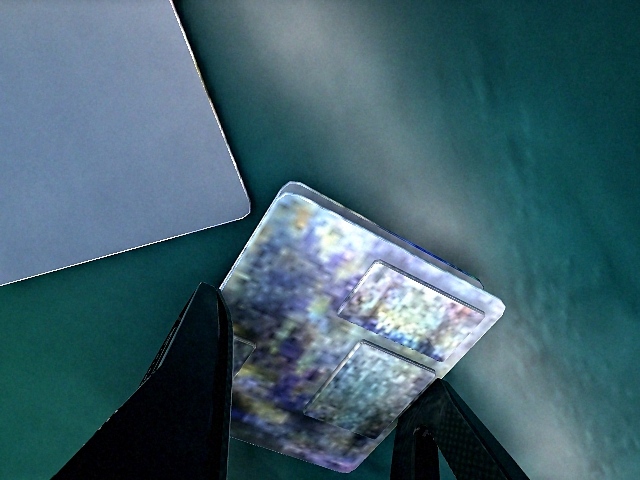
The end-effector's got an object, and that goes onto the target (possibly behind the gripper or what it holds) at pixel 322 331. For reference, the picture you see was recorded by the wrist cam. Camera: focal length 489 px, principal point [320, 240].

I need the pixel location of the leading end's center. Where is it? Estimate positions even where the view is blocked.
[322, 356]
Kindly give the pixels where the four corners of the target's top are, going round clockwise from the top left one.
[286, 175], [491, 284], [347, 442], [165, 375]
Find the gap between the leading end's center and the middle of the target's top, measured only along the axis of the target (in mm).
14
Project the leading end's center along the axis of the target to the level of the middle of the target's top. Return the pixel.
[319, 319]
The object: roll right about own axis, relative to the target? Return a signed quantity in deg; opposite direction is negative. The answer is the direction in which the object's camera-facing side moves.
0.3
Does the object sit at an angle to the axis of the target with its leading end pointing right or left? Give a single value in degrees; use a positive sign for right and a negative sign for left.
-1.4
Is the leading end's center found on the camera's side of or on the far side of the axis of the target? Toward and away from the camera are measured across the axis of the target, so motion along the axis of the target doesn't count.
camera's side
